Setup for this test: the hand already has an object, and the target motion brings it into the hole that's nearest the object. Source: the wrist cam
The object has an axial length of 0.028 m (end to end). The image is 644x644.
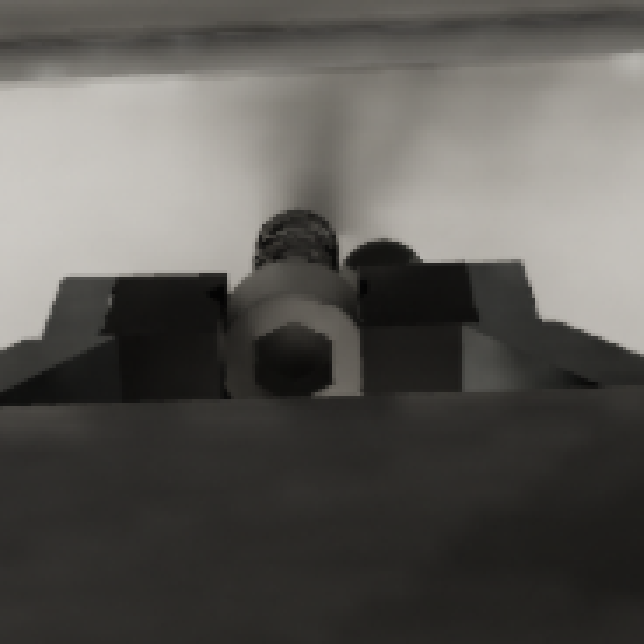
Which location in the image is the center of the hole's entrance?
[383, 282]
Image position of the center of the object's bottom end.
[296, 247]
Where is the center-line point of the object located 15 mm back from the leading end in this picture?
[295, 303]
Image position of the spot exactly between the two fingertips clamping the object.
[296, 339]
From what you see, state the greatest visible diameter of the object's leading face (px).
85 px
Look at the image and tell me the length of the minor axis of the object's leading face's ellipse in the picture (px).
78 px
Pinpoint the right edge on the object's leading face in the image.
[339, 243]
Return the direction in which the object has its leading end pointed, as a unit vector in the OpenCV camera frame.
[0.04, -0.39, 0.92]
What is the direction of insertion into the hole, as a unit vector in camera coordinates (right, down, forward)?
[0.02, -0.38, 0.92]
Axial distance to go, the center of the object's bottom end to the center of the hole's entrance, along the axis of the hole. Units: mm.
2.1 mm
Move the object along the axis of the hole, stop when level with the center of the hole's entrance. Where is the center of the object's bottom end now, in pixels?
[296, 240]
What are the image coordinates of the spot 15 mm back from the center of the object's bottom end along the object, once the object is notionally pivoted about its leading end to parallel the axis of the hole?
[297, 302]
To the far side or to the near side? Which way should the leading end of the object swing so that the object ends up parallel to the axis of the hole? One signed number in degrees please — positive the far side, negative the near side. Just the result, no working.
0.4
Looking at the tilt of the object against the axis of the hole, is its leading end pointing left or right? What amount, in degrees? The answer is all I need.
right, 1.0°
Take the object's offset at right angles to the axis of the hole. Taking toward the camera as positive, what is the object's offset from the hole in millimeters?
5.3 mm
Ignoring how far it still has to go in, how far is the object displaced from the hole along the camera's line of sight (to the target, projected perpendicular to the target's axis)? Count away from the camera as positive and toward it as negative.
-5.3 mm
